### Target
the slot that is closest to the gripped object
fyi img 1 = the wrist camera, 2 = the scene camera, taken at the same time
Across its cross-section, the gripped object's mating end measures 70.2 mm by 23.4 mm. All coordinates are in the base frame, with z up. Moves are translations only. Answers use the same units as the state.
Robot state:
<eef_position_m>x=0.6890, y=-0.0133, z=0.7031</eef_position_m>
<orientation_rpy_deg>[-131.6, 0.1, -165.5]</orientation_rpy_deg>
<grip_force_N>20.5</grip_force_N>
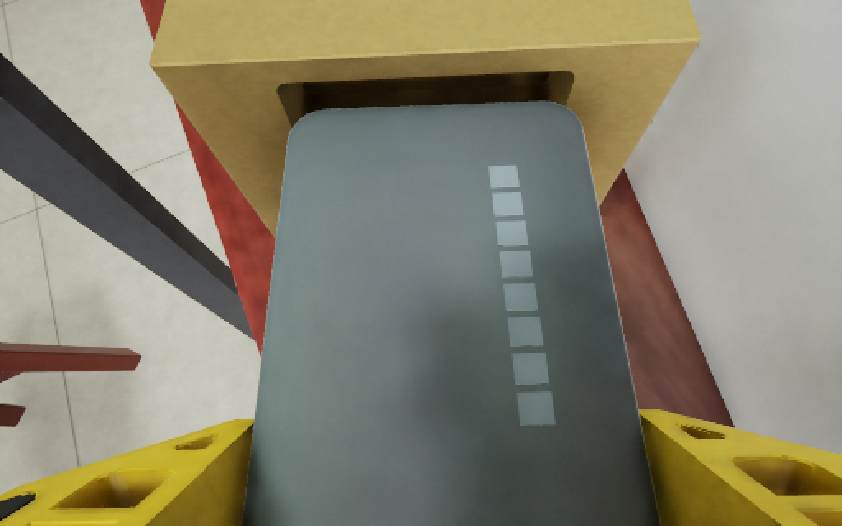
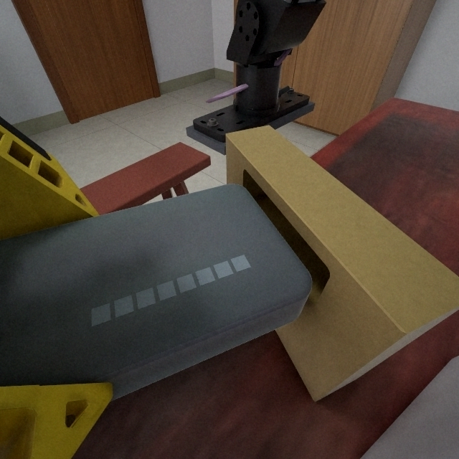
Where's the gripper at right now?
x=0.6890, y=-0.0133, z=0.7031
